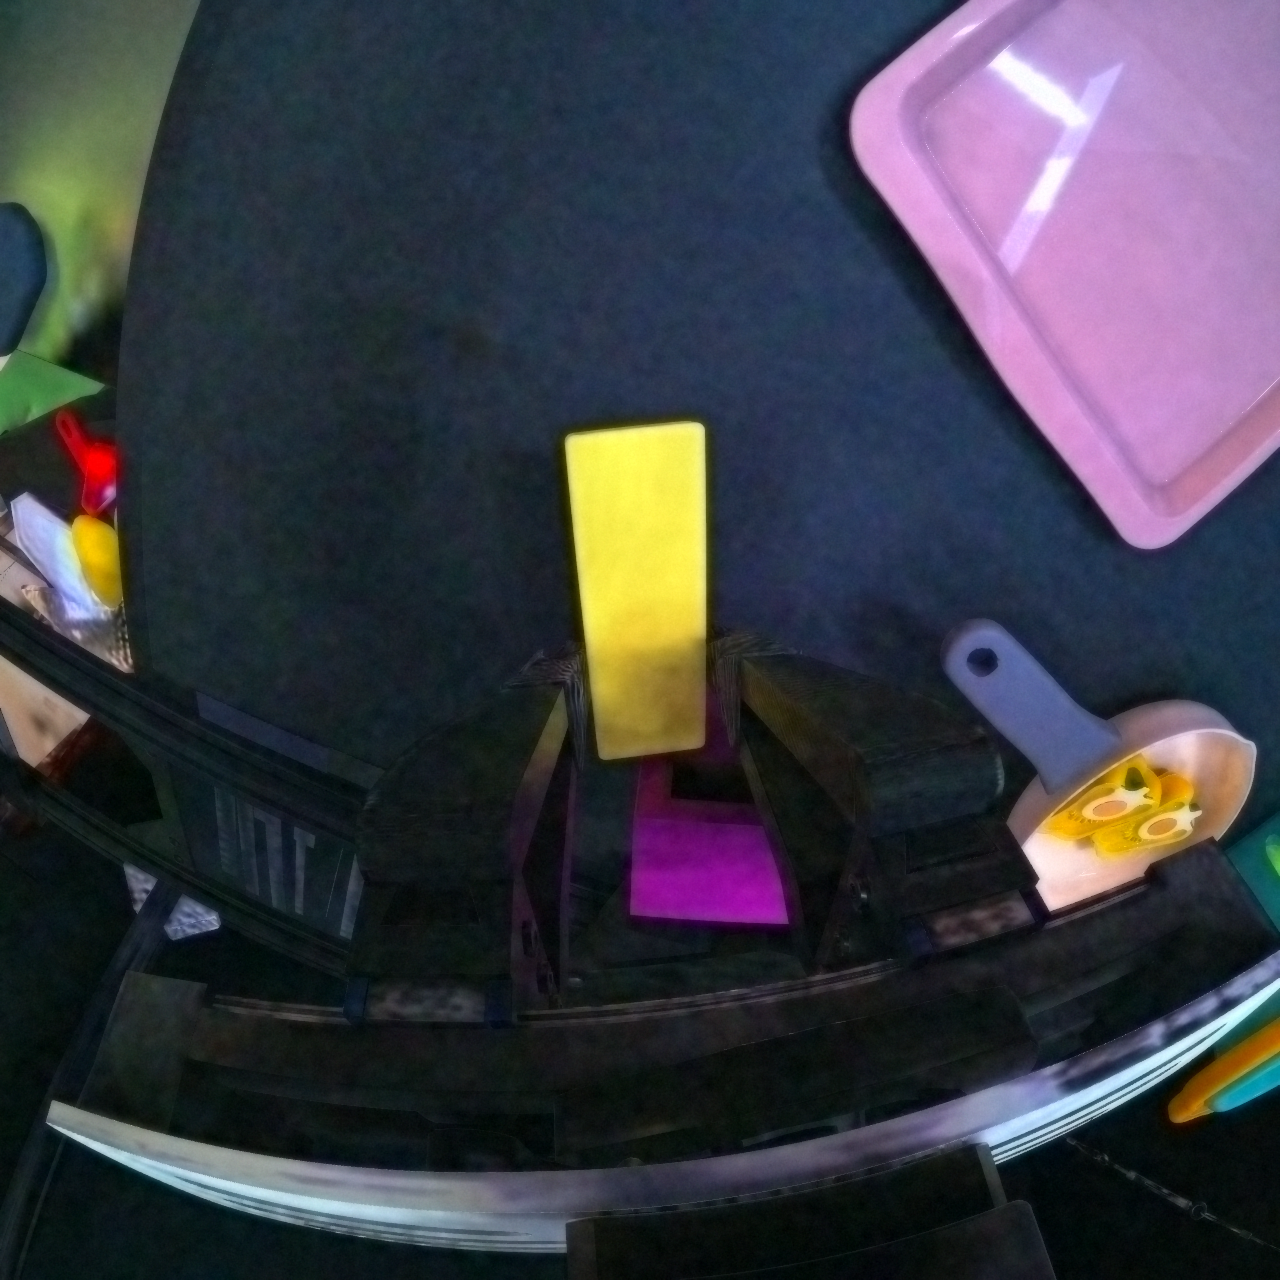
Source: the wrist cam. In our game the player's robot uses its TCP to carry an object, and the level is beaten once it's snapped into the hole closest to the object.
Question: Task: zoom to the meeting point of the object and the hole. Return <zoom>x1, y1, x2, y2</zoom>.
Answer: <zoom>460, 310, 990, 840</zoom>
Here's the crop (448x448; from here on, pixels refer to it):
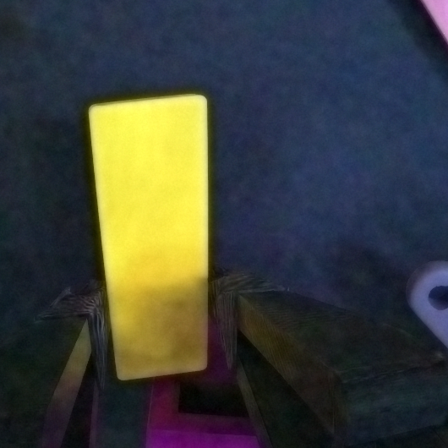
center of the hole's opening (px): (227,399)
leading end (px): (160,366)
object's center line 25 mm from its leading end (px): (156,292)
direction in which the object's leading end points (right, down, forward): [0.06, 0.88, 0.48]
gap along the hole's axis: 4.1 mm
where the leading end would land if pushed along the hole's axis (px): (159,376)

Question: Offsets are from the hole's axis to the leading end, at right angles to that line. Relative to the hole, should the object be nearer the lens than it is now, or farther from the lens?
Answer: Nearer

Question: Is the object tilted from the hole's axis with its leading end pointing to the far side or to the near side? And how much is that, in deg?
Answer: 5 degrees to the near side

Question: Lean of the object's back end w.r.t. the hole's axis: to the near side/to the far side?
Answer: far side

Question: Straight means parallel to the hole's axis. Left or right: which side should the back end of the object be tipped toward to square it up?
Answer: Right

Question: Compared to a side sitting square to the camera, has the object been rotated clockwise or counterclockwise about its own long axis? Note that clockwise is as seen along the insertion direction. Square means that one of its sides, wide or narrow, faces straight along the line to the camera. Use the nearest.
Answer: counterclockwise

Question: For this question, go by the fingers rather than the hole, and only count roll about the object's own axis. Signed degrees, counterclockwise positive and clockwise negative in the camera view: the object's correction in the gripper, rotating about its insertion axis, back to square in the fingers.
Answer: -3°

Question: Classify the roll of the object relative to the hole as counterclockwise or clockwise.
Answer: counterclockwise
